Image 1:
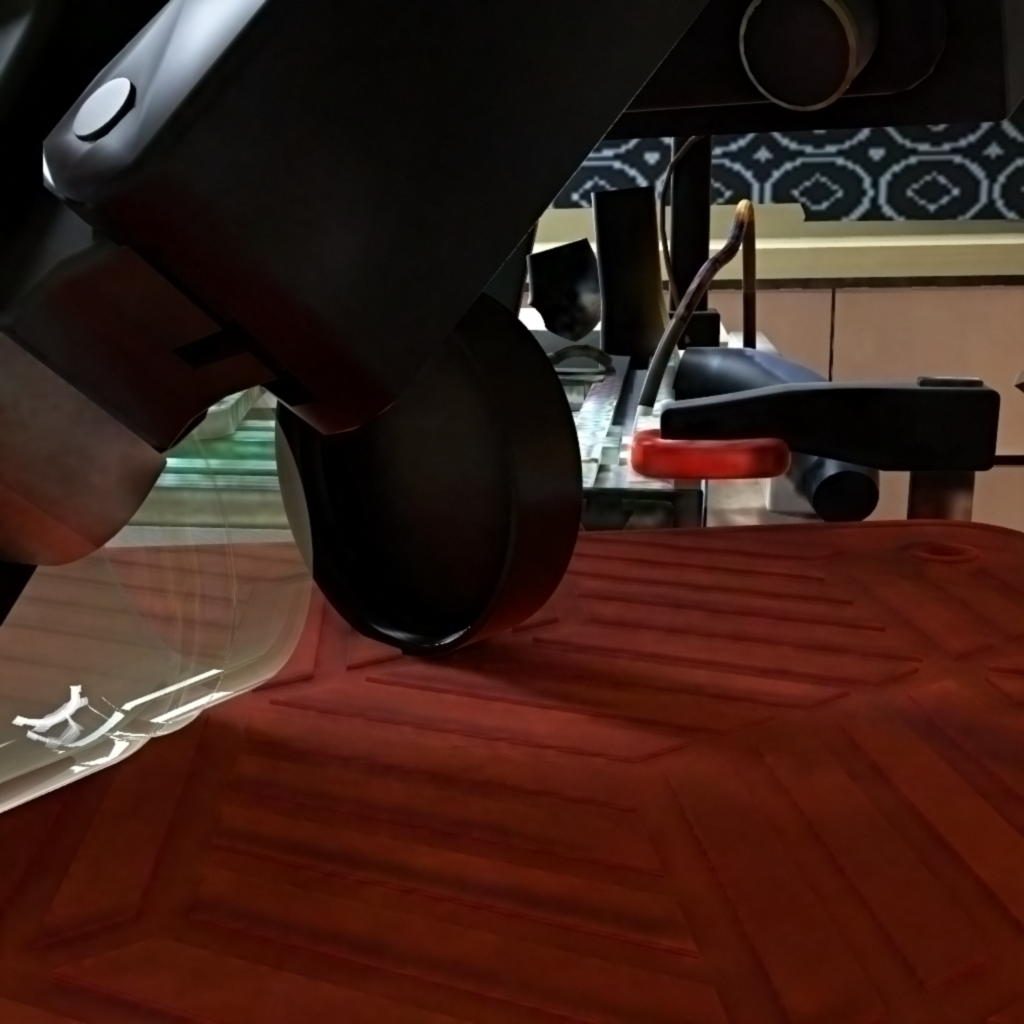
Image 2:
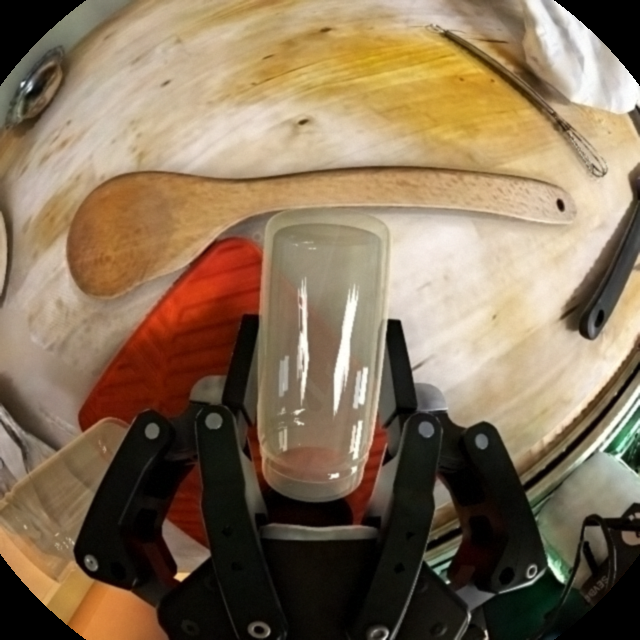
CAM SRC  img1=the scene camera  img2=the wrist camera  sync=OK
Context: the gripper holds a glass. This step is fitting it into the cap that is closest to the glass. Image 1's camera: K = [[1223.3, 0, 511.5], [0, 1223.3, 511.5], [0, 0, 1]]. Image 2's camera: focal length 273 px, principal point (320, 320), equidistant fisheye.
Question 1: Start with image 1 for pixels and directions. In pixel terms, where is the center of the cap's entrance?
(383, 474)
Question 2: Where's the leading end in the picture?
(185, 511)
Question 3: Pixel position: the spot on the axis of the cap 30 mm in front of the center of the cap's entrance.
(186, 515)
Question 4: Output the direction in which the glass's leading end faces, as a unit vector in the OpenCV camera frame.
[0.63, -0.22, 0.74]
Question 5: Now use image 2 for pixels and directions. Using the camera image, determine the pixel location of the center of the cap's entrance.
(304, 511)
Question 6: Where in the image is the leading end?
(312, 469)
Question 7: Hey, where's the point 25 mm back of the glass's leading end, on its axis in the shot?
(316, 421)
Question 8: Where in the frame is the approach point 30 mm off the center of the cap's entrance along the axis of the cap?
(312, 468)
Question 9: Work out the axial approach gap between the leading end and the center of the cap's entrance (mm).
30.1
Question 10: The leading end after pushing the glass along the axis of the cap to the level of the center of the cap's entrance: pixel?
(304, 512)
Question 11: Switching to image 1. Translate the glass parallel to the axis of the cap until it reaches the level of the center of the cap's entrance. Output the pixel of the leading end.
(383, 471)
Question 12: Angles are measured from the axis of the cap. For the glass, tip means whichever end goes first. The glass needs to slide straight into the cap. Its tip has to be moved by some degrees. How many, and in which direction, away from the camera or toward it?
4 degrees, toward the camera.
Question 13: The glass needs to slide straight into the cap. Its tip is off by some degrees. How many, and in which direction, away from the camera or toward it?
4 degrees, away from the camera.
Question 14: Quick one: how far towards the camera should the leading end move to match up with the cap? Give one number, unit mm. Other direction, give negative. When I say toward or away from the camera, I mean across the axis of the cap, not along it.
-0.1
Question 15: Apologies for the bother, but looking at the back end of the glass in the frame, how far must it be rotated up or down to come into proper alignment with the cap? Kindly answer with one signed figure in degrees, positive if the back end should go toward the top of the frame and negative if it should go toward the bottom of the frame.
+3°
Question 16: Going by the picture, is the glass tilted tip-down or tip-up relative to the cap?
tip-up
